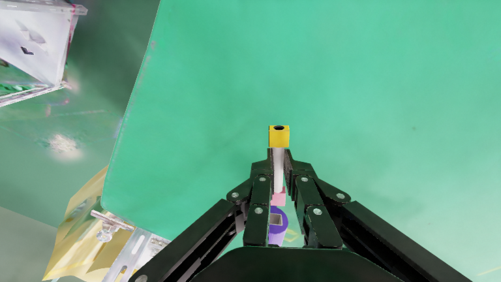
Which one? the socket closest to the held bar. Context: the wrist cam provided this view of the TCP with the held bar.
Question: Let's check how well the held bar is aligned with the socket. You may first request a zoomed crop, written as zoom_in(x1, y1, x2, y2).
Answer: zoom_in(220, 150, 330, 260)
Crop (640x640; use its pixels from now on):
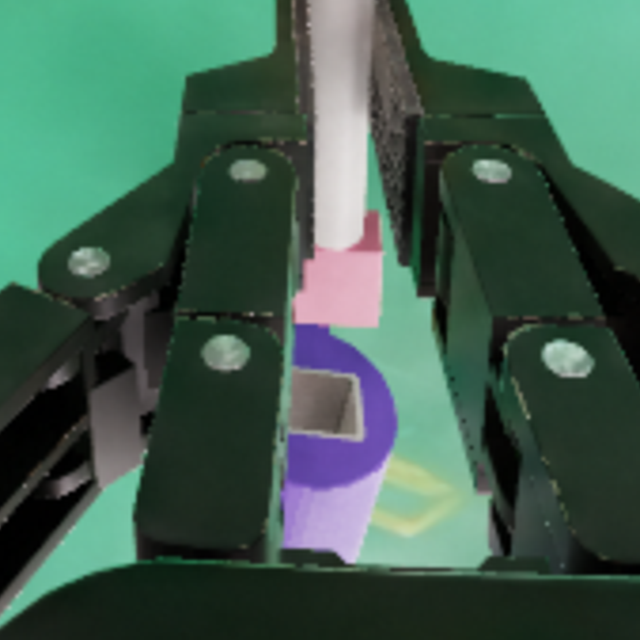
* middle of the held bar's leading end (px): (330, 304)
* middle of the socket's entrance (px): (306, 400)
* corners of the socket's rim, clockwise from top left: (256, 366), (353, 377), (358, 436), (256, 424)
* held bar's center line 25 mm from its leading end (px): (333, 195)
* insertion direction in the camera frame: [-0.10, 0.85, 0.51]
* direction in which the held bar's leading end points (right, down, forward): [0.05, 0.87, 0.49]
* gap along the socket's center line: 23.3 mm
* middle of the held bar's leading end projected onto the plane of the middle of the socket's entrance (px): (308, 390)

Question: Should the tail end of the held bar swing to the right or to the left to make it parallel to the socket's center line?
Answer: right

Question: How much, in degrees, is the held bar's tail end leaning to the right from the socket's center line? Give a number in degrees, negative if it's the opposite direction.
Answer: -9

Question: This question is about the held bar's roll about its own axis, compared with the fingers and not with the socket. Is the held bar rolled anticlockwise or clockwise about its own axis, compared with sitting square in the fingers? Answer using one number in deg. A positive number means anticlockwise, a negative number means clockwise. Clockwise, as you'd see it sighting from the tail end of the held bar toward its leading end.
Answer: -2
